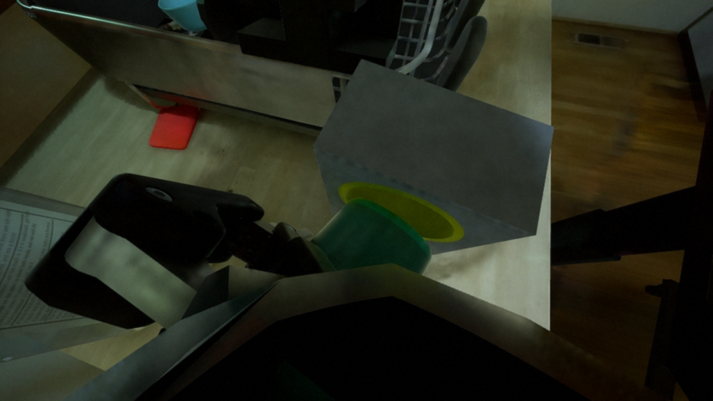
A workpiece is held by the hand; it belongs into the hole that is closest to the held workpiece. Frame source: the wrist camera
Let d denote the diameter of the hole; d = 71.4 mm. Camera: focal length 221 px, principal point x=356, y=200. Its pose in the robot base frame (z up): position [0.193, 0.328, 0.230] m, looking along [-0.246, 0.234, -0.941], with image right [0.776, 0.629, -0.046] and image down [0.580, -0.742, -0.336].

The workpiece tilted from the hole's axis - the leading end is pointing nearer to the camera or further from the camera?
further
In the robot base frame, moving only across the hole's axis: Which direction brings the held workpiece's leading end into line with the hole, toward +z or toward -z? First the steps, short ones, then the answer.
Move to the right ≈ 1.1 mm, along [0.96, 0.27, 0.01]
Move further from the camera ≈ -7.0 mm, along [0.01, 0.00, -1.00]
z: 1.1 × 0.01 + -7.0 × -1.0 = 7.0 mm
So: +z
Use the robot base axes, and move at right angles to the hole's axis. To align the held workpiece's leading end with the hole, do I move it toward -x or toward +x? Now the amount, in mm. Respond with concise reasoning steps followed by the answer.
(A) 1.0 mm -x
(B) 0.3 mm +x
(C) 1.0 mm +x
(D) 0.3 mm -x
Move to the right ≈ 1.1 mm, along [0.96, 0.27, 0.01]
Move further from the camera ≈ -7.0 mm, along [0.01, 0.00, -1.00]
x: 1.1 × 0.96 + -7.0 × 0.01 = 1.0 mm
So: C
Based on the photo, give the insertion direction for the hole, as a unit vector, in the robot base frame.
[-0.27, 0.96, 0.00]
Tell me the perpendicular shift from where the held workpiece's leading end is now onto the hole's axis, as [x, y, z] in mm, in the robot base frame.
[1.0, 0.3, 7.0]
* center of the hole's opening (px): x=395, y=215
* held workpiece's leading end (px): x=389, y=228
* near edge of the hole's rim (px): x=403, y=196
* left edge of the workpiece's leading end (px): x=351, y=202
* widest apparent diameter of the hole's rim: 115 px
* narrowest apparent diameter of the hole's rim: 34 px
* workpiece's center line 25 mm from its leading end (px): x=367, y=258
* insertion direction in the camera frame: [0.39, -0.87, 0.29]
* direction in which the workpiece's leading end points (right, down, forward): [0.60, -0.75, 0.27]
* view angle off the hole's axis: 73°
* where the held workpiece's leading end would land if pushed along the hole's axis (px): x=393, y=218
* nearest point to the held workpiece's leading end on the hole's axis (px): x=391, y=226
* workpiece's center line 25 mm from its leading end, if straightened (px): x=375, y=264
